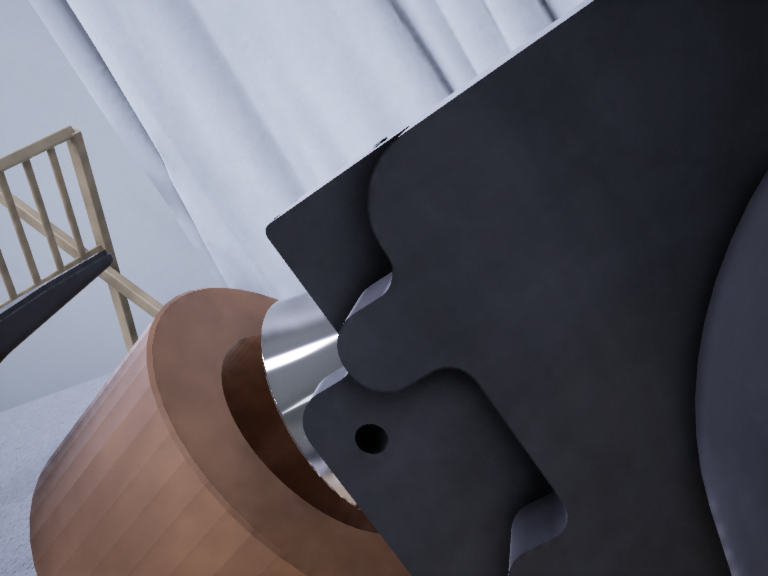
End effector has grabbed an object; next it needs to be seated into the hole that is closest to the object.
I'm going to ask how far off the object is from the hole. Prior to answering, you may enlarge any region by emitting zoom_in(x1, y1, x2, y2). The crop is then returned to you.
zoom_in(40, 156, 460, 576)
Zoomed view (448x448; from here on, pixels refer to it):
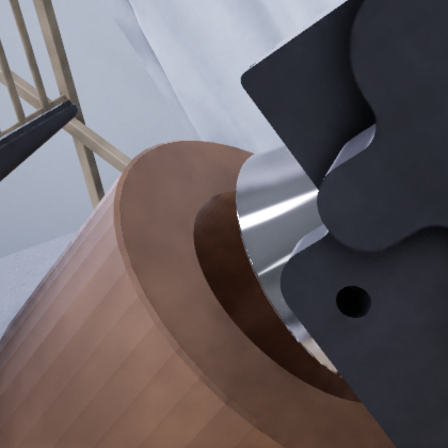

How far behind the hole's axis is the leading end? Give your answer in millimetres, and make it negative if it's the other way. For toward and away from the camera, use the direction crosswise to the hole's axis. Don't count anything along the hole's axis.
-6.3

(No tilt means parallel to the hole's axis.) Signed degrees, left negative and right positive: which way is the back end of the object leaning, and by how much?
+16°

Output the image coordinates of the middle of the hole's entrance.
(309, 289)

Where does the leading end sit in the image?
(321, 265)

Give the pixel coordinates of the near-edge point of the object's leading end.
(275, 316)

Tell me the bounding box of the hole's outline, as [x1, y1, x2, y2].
[194, 191, 414, 403]

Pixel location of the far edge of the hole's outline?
(348, 245)

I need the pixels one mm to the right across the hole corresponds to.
5.4

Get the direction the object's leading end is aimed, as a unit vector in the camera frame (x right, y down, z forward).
[-0.79, 0.51, 0.33]

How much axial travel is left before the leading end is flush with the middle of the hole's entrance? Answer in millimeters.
8.6 mm

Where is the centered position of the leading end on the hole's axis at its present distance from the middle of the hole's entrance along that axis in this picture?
(337, 258)

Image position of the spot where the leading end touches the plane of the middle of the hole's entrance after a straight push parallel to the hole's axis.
(292, 296)
